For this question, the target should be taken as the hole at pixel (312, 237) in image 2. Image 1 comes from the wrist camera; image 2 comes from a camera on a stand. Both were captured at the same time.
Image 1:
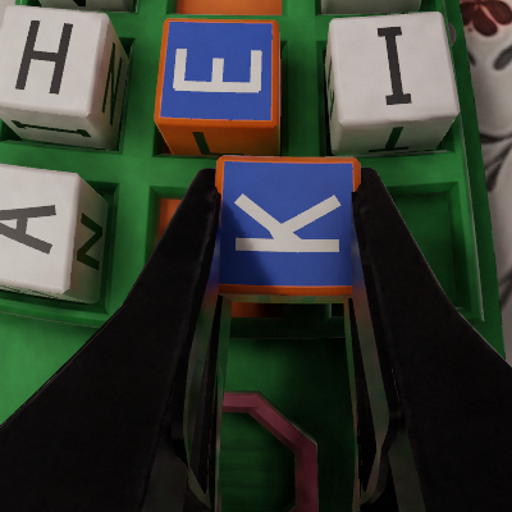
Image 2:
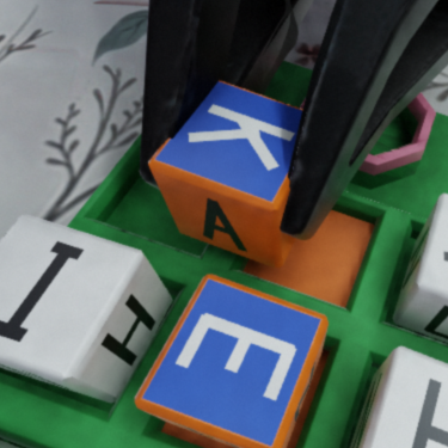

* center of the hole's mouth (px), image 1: (216, 254)
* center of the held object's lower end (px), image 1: (286, 244)
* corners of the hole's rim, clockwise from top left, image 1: (151, 187), (287, 191), (288, 322), (143, 316)
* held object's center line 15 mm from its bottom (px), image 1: (287, 229)
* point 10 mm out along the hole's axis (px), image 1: (210, 246)
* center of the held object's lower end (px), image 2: (253, 209)
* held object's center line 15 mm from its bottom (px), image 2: (245, 158)
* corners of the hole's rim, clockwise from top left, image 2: (280, 175), (384, 211), (349, 310), (230, 268)
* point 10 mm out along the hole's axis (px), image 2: (314, 211)
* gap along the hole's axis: 5 mm
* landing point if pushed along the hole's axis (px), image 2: (255, 223)
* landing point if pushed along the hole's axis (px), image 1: (287, 249)
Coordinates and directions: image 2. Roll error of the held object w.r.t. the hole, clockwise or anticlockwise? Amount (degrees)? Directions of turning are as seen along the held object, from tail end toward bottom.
clockwise, 1 degree
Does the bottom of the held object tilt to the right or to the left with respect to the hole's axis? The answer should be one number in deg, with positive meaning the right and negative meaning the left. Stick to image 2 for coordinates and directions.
1
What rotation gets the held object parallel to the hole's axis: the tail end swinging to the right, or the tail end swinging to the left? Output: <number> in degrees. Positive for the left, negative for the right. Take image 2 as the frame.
-1
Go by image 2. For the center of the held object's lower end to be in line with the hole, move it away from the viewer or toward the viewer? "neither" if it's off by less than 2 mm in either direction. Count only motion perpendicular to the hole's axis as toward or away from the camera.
toward
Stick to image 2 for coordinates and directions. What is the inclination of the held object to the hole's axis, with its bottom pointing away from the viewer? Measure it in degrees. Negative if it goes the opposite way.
0
